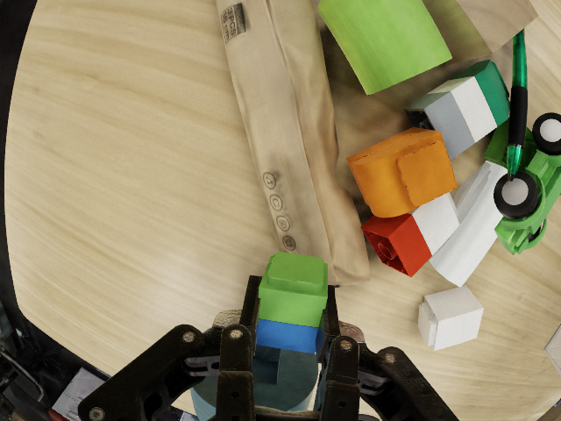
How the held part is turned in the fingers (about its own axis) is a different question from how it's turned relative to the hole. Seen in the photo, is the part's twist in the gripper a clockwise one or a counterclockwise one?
It's a clockwise twist.

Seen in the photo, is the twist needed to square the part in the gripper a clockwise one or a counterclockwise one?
It's a counterclockwise twist.

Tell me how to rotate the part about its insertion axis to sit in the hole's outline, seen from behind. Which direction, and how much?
Counterclockwise, 5 degrees

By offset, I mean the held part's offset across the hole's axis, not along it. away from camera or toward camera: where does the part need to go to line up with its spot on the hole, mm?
toward camera, 7 mm

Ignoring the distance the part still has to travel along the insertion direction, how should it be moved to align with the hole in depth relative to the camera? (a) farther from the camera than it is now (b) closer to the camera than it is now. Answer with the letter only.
b

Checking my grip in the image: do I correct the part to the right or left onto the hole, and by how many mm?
Left, 19 mm
